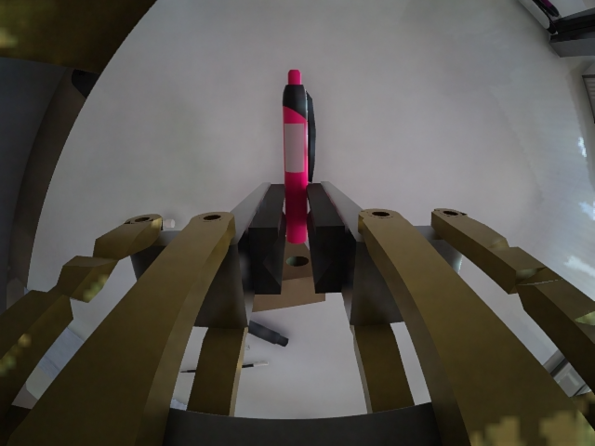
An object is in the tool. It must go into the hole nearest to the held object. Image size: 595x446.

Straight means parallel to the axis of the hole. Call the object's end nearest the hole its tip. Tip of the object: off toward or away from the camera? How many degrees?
Away, 6.5°
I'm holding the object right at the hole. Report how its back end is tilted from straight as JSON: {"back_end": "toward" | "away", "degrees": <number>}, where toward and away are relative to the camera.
{"back_end": "toward", "degrees": 6.5}
